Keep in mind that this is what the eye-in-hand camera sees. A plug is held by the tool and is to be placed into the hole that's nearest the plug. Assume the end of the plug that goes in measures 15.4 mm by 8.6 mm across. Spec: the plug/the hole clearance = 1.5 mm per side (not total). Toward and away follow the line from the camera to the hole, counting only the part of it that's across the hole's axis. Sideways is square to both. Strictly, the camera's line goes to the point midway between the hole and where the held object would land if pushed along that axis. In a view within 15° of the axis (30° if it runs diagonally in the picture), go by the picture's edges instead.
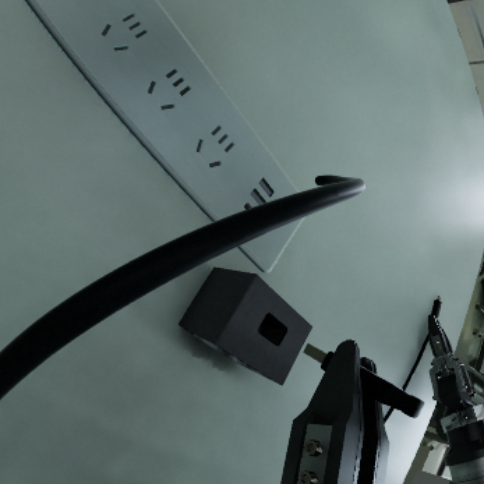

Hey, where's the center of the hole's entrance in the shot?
(273, 330)
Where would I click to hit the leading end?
(313, 351)
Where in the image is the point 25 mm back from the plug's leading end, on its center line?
(356, 376)
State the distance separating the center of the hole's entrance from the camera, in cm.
16.5 cm
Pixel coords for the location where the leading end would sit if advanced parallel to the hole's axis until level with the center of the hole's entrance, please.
(267, 335)
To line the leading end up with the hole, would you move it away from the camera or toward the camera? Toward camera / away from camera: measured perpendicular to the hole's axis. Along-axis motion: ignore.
Away
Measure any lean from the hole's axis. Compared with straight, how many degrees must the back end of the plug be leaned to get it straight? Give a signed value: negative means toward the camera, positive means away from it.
+2°
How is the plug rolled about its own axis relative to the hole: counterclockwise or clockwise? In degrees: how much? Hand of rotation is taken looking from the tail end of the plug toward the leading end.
Counterclockwise, 8°
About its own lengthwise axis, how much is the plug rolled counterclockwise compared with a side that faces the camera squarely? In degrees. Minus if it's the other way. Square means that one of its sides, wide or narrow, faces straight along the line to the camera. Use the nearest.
3
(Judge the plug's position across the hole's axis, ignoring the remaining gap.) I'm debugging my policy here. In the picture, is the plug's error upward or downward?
Downward
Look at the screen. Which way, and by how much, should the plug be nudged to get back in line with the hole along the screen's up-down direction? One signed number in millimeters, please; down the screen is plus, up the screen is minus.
-3.7 mm
